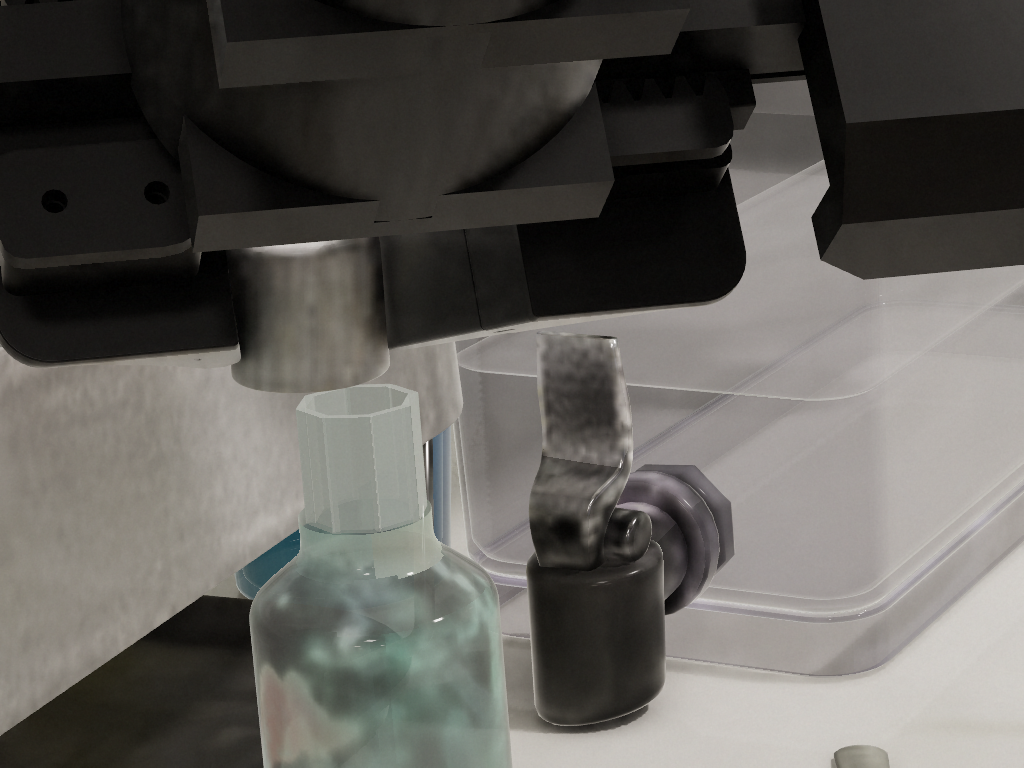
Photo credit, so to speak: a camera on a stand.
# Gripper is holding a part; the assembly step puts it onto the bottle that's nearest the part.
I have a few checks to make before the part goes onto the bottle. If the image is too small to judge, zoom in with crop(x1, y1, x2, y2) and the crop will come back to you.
crop(100, 150, 480, 530)
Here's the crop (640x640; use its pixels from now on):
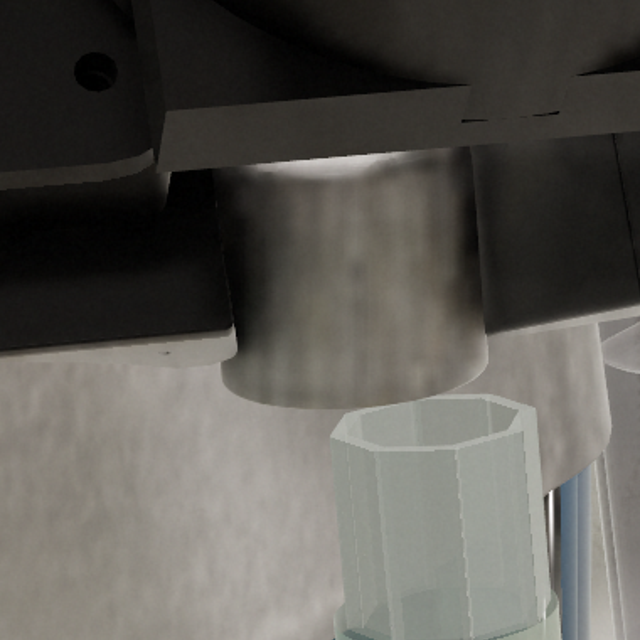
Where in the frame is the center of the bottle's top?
(433, 422)
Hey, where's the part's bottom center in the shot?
(355, 372)
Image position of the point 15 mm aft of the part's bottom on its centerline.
(342, 203)
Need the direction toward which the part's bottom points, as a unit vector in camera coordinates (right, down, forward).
[0.05, 0.96, 0.29]
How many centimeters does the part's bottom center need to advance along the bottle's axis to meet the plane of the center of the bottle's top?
0.42 cm
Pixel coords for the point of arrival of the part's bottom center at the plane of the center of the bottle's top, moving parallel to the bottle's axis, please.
(359, 418)
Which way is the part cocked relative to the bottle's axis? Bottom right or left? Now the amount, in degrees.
Left, 1°
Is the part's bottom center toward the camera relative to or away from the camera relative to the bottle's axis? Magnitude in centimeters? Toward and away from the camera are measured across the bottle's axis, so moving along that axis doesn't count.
Away, 0.32 cm
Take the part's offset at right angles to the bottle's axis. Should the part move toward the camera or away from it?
toward
